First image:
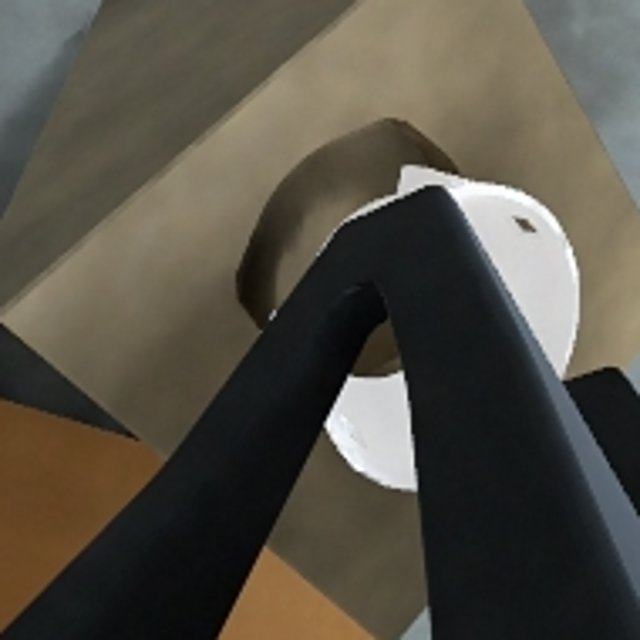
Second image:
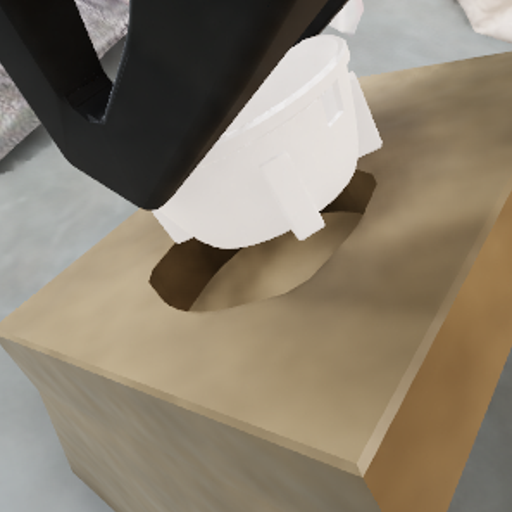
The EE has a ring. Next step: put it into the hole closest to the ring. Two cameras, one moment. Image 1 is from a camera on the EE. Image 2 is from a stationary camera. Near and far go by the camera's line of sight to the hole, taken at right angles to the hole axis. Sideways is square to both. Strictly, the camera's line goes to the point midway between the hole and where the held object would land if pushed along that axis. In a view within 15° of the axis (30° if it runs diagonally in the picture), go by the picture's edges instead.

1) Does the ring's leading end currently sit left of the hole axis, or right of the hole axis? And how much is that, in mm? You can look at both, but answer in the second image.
Right, 4.9 mm
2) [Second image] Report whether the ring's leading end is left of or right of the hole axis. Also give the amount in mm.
Right, 4.9 mm
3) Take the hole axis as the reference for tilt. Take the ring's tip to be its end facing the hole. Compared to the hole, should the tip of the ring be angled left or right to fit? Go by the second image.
Left.
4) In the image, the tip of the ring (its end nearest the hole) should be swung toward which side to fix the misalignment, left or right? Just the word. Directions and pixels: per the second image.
left
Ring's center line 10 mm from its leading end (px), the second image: (249, 138)
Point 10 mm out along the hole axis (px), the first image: (405, 278)
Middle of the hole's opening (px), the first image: (368, 253)
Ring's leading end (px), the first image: (391, 292)
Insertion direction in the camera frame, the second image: [0.38, 0.85, 0.37]
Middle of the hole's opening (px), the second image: (262, 227)
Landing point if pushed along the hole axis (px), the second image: (287, 208)
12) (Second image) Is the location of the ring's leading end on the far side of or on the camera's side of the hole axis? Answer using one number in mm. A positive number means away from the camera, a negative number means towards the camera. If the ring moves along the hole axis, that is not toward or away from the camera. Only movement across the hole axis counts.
1.9
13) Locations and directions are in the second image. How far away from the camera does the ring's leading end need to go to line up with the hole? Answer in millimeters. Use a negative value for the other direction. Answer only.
-1.9
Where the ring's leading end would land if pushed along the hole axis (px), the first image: (379, 283)
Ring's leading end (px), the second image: (278, 191)
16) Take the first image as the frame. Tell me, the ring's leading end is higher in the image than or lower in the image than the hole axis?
Lower
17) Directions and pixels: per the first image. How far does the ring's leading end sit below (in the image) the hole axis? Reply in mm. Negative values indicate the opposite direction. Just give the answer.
2.6
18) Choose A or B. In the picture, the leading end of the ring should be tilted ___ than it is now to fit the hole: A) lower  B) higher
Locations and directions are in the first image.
B
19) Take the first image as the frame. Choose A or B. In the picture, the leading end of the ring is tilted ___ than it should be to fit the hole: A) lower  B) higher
A
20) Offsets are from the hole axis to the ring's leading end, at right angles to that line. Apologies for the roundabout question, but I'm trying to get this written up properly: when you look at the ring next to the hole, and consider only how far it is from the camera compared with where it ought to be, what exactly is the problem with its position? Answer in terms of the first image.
It's too far from the camera
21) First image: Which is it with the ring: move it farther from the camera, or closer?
Move it closer to the camera, 4.6 mm.
